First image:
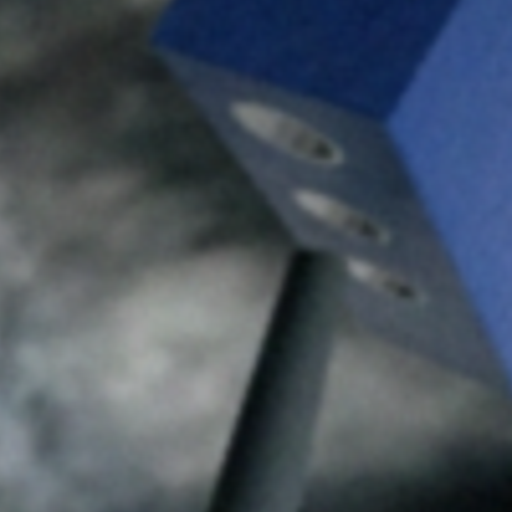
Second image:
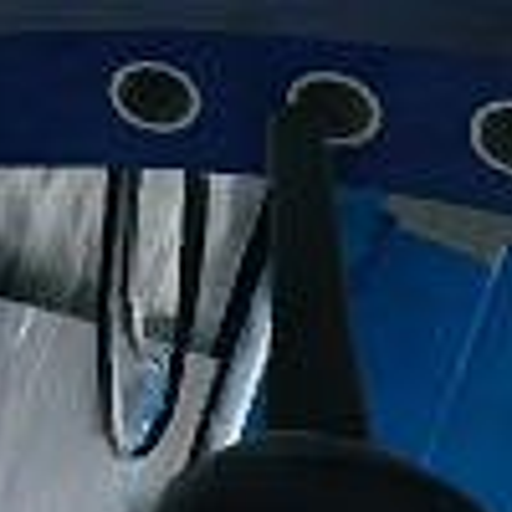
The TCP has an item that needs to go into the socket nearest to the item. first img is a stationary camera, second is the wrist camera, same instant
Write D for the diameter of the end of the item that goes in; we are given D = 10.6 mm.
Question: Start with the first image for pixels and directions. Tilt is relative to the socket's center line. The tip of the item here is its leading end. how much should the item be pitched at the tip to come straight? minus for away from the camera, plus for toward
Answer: +18°
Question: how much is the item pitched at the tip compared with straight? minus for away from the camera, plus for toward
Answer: -18°
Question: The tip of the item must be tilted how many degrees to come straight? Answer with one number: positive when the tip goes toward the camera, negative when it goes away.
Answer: +18°
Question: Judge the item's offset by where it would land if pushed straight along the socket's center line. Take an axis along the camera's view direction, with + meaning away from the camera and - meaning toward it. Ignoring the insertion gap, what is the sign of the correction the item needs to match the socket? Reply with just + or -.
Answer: -
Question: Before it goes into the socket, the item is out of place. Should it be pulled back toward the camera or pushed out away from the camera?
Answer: Pulled back
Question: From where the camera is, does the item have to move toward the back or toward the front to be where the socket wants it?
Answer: front
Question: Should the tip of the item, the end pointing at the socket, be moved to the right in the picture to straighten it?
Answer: Yes
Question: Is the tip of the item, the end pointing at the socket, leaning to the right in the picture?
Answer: No
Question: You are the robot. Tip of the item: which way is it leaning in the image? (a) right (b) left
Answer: b
